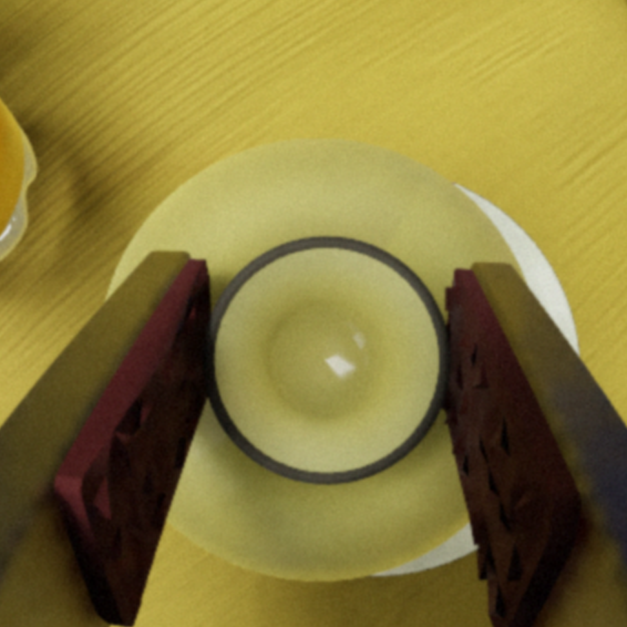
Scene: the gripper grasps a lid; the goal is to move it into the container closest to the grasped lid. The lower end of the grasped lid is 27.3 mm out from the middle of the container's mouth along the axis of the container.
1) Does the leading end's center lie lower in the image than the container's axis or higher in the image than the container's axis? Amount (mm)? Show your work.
Leading end at [320, 359], container at [387, 372]
Gap along the axis ≈ 27.3 mm
Pushed straight in, it lands at [317, 359]
Its miss has a component of 13.1 px toward the top of the picture
Scale that way ≈ 4.76 px/mm
Offset = 13.1 / 4.76 = 2.8 mm
=> 2.8 mm higher
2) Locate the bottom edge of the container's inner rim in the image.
[386, 568]
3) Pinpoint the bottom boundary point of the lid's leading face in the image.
[321, 578]
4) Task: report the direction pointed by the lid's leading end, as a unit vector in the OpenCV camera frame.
[-0.07, 0.06, 1.00]
